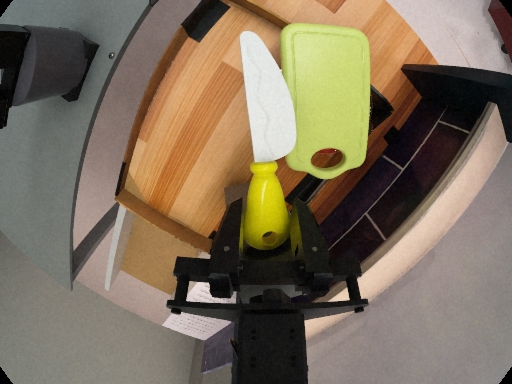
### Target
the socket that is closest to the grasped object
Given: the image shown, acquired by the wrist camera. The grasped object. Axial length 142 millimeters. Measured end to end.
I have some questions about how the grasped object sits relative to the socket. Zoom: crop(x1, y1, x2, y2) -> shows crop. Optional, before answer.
crop(160, 70, 430, 340)
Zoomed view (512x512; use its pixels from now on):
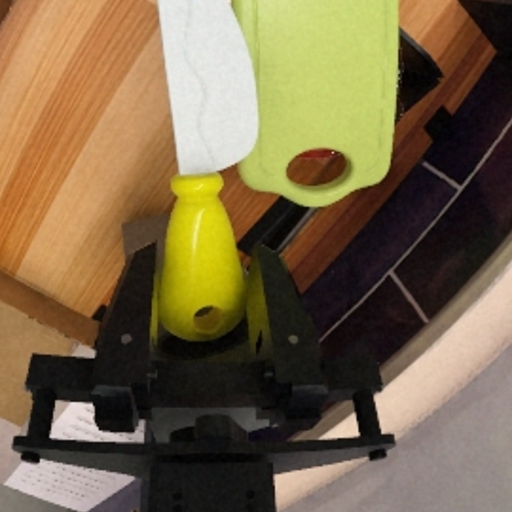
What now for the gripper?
Tilt the grasped object's back end 6° to the left and 11° toward the viewer, pivoting on its leading end. Move the grasped object 1.7 mm away from the viewer. Then push it straight in.
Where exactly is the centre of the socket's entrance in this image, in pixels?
[203, 338]
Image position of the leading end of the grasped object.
[204, 338]
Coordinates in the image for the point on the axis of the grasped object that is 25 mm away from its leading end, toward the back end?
[202, 275]
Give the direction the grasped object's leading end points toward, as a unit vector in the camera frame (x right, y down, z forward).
[0.05, 0.96, 0.28]
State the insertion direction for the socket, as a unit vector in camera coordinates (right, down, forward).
[0.15, 0.87, 0.46]
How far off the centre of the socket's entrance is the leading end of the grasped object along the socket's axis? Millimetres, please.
1.6 mm
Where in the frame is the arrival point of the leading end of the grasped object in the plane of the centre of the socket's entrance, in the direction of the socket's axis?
[204, 341]
